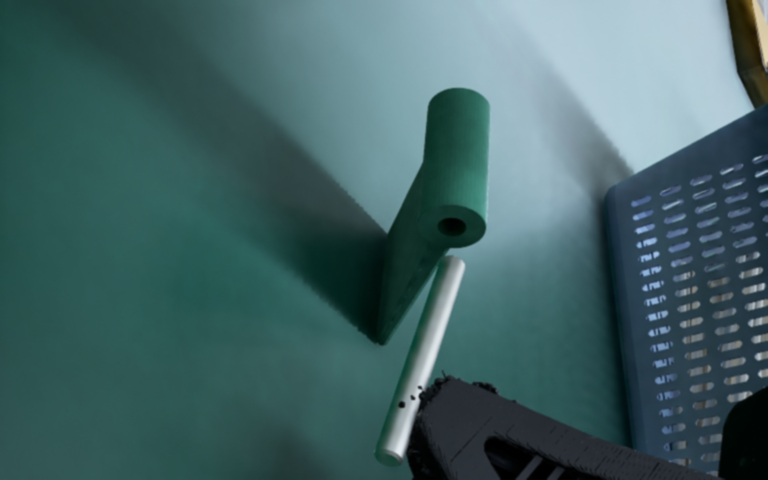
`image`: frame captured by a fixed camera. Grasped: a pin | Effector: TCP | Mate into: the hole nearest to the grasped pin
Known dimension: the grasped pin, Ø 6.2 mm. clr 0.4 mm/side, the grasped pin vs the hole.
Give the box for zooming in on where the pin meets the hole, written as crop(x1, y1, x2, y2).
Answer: crop(370, 190, 570, 390)
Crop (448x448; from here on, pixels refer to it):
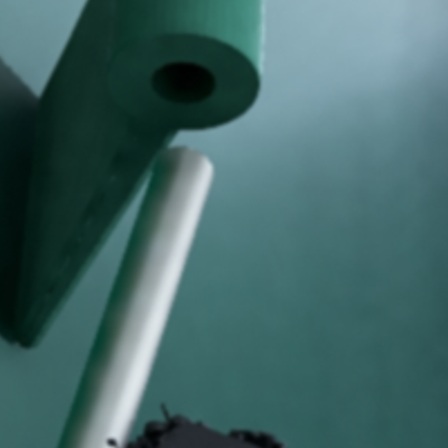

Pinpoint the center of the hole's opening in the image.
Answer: [183, 83]

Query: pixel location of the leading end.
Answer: [186, 162]

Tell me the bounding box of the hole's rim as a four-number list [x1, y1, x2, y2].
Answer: [150, 62, 216, 103]

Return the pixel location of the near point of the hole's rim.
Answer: [184, 61]

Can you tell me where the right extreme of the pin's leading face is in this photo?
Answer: [215, 168]

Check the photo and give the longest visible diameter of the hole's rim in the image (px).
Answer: 66 px

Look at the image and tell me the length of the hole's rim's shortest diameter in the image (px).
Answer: 41 px

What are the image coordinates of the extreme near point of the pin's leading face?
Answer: [187, 143]

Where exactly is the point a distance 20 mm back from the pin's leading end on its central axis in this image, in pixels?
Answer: [137, 308]

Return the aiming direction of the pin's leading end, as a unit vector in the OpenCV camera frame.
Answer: [0.28, -0.72, 0.64]

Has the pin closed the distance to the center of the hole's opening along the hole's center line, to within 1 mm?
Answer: no

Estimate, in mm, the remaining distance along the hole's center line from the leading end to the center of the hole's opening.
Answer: 7.5 mm

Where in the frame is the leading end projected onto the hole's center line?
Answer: [179, 138]

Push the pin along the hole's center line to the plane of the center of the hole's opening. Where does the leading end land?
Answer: [189, 107]

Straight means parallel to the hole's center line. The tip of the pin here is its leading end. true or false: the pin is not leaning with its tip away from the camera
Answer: false

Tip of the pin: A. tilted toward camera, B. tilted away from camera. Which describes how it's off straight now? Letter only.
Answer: B

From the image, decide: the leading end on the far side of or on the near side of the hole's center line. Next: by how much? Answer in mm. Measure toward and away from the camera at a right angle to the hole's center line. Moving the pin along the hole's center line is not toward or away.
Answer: far side, 4.0 mm

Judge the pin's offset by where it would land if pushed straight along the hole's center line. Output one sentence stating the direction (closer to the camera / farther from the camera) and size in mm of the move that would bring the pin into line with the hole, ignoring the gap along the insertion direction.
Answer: Move it 4.0 mm closer to the camera.

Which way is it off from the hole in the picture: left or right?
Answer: Right

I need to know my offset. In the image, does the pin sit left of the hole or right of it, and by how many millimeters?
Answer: Right of it, 0.8 mm
